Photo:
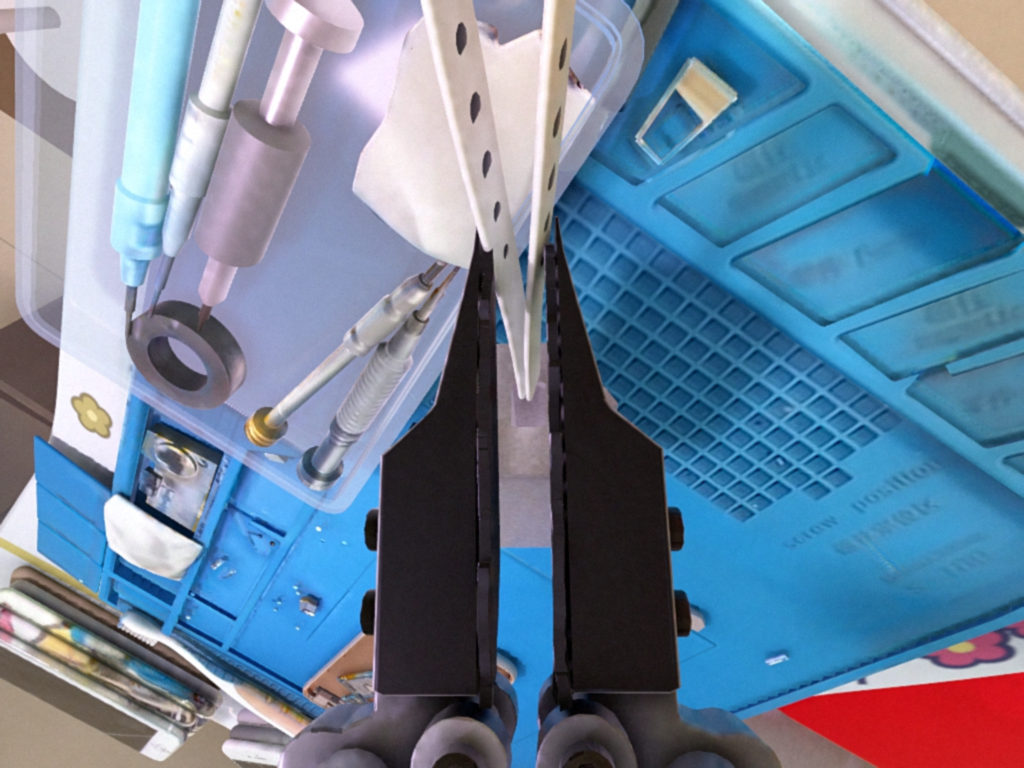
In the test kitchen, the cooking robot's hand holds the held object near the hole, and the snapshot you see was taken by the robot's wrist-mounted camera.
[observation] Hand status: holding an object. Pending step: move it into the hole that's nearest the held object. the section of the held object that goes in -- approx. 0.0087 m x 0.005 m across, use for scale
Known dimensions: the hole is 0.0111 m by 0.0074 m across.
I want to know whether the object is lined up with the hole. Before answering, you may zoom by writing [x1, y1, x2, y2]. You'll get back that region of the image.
[410, 260, 610, 460]
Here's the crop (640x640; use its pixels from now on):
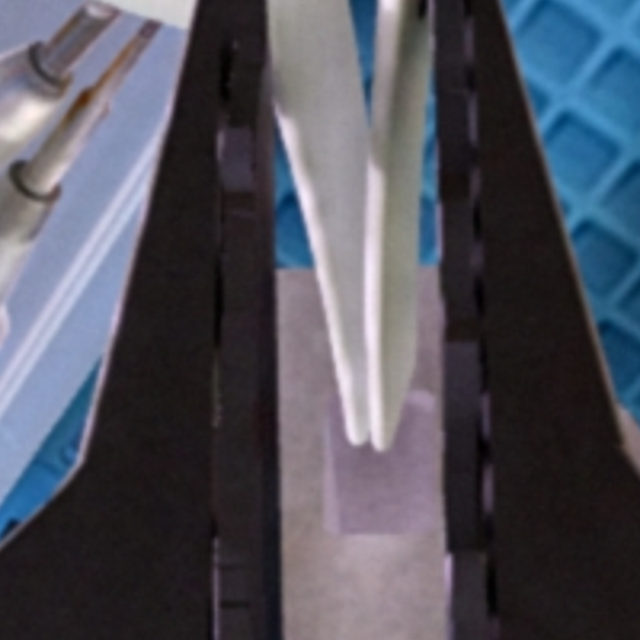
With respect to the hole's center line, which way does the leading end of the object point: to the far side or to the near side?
Far side
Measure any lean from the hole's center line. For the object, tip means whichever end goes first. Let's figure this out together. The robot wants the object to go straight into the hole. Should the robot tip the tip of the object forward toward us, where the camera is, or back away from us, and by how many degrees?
Forward toward us, 4 degrees.
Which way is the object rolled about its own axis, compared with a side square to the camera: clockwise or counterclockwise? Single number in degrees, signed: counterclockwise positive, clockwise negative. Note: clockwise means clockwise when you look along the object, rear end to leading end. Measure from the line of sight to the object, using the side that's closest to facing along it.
-18
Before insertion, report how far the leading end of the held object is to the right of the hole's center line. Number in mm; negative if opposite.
0.4
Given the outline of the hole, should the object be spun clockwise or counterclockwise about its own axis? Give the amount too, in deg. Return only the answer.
Counterclockwise, 15 degrees
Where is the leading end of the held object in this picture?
(382, 398)
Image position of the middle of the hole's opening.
(380, 461)
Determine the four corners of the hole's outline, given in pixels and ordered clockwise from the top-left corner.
(325, 392), (434, 389), (437, 533), (323, 535)
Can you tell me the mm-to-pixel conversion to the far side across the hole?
12.9
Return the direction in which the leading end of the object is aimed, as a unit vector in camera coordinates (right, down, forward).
[0.06, 0.47, 0.88]
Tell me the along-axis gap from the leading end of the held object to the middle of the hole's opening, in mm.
2.7 mm
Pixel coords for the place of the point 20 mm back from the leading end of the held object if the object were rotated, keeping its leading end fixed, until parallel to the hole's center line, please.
(370, 212)
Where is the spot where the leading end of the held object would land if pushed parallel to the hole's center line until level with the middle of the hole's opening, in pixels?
(383, 420)
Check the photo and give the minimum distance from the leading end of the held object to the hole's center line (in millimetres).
3.2 mm
